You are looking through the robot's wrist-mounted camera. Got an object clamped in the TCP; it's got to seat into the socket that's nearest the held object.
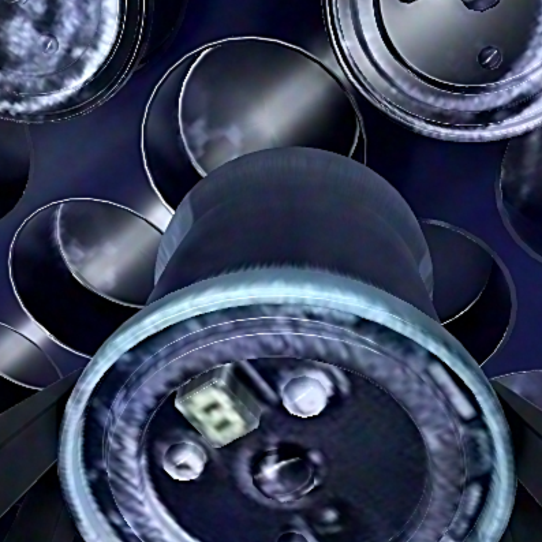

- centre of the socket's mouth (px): x=251, y=154
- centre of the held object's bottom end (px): x=293, y=270
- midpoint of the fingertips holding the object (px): x=285, y=400
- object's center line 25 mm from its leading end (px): x=290, y=322
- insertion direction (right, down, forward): [0.15, -0.43, 0.89]
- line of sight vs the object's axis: 28°
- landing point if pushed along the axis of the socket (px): x=308, y=200
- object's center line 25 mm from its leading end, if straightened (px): x=280, y=328
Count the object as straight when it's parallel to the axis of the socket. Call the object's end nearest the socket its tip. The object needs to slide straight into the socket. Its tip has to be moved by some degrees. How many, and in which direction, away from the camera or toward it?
6 degrees, toward the camera.
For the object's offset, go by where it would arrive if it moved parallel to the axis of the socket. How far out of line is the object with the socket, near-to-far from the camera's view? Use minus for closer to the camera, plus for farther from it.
+9 mm
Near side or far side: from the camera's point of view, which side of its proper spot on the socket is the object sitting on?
Far side
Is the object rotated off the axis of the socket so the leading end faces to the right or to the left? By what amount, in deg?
4° left
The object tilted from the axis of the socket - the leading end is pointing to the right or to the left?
left
